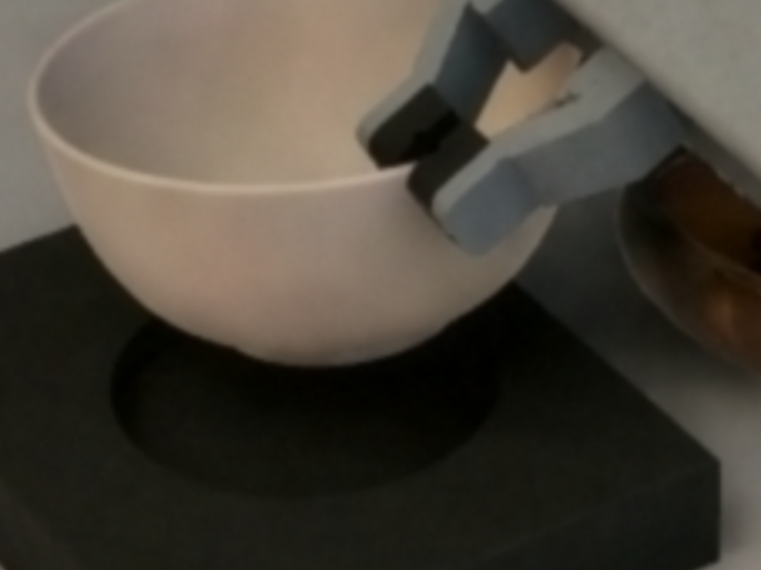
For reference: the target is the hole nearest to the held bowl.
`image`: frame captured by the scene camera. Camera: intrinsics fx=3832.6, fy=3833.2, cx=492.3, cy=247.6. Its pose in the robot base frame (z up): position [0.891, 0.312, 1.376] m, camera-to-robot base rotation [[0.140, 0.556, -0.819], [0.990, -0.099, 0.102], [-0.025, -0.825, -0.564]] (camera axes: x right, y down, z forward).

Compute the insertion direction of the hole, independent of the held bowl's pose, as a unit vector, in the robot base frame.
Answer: [0.00, 0.00, -1.00]
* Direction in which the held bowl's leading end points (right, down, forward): [0.08, 0.88, 0.46]
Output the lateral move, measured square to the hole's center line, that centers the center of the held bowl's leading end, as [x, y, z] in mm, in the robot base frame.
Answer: [10.2, -8.7, 0.0]
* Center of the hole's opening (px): (305, 377)
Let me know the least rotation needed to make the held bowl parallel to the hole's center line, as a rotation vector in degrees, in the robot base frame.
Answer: [-2, 7, 0]
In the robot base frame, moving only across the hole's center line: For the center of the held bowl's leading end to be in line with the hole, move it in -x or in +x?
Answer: +x
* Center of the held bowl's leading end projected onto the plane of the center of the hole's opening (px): (340, 345)
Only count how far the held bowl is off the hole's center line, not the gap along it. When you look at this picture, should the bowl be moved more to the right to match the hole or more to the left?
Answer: left
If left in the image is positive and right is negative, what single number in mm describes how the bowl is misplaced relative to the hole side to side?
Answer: -8 mm
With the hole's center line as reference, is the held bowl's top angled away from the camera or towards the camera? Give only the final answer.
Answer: Away
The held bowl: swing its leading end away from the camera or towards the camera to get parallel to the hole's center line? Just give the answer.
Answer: Away
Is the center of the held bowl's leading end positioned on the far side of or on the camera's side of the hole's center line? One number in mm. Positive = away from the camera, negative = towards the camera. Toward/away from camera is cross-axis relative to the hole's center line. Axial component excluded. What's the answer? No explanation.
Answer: 11
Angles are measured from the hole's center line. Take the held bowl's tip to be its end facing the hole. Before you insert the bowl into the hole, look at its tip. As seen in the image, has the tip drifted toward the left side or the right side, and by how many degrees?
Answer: The right side, 3 degrees
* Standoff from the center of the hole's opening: 11 mm
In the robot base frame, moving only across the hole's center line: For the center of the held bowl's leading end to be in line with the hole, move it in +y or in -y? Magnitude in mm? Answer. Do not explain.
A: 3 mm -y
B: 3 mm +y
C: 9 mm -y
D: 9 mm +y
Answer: C
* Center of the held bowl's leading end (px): (338, 305)
